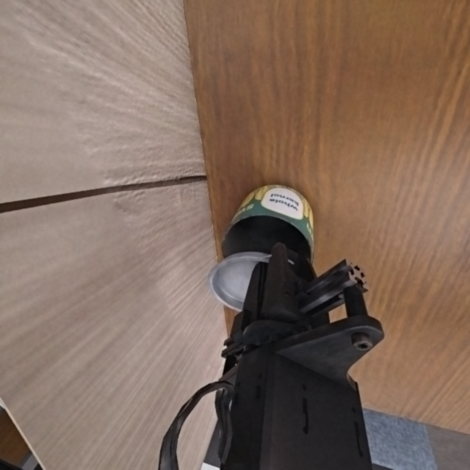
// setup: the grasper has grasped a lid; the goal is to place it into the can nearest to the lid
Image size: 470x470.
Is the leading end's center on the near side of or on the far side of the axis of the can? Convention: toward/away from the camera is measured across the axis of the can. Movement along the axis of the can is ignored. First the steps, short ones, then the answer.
Leading end at x=255, y=280, can at x=265, y=254
Gap along the axis ≈ 9.1 mm
Pushed straight in, it lands at x=257, y=272
Its miss has a component of 19.1 px to the far side
Scale that way ≈ 1.06 px/mm
Offset = 19.1 / 1.06 = 18.0 mm
=> far side
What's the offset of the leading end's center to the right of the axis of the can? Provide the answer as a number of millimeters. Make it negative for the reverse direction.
-1.6
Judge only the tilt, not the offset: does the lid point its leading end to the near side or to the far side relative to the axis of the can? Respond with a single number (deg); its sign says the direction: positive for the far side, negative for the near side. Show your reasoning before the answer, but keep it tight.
Leading end at x=255, y=280
10 mm back along its center line: x=254, y=291
If it were straight, that would be at x=252, y=290
The difference has a component of 1.5 px to the far side
At about 1.02 px/mm, that's 1.5 / 1.02 = 1.5 mm
Its tail end leans asin(1.5 / 10) = 9° that way, so its leading end points to the near side
=> -9
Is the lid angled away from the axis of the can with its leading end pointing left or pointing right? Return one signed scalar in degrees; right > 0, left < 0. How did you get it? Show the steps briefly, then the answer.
Leading end at x=255, y=280
10 mm back along its center line: x=254, y=291
If it were straight, that would be at x=252, y=290
The difference has a component of 1.9 px right
At about 1.47 px/mm, that's 1.9 / 1.47 = 1.3 mm
Its tail end leans asin(1.3 / 10) = 7° that way, so its leading end points left
=> -7
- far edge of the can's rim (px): x=256, y=284
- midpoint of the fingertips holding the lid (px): x=280, y=261
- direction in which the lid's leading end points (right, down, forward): [0.16, -0.66, 0.74]
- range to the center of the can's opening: 16.8 cm
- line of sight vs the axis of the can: 37°
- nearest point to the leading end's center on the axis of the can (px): x=263, y=262
